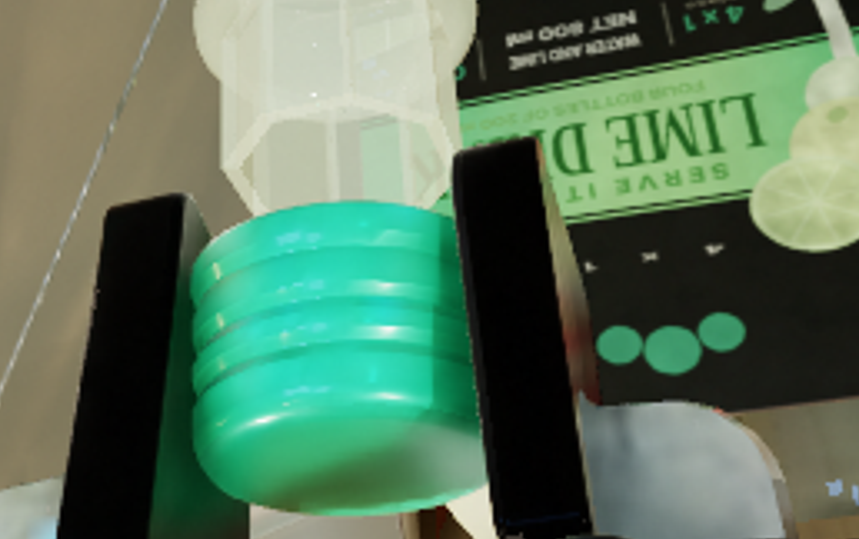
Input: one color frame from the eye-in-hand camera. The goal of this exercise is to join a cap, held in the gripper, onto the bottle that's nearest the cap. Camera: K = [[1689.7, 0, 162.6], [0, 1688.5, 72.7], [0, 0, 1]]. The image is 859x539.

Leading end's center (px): (343, 268)
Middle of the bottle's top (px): (342, 169)
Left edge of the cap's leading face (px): (190, 275)
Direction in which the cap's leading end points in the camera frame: [0.00, -0.84, 0.54]
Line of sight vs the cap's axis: 64 degrees
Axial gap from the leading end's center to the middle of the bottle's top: 7.0 mm
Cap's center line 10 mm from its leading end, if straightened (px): (348, 373)

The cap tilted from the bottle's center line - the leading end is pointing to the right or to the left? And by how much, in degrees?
0 degrees

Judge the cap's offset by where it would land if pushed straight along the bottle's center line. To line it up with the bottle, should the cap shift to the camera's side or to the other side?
the camera's side

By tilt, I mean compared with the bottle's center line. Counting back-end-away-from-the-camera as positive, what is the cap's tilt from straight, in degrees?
7 degrees
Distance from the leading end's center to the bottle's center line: 4.5 mm
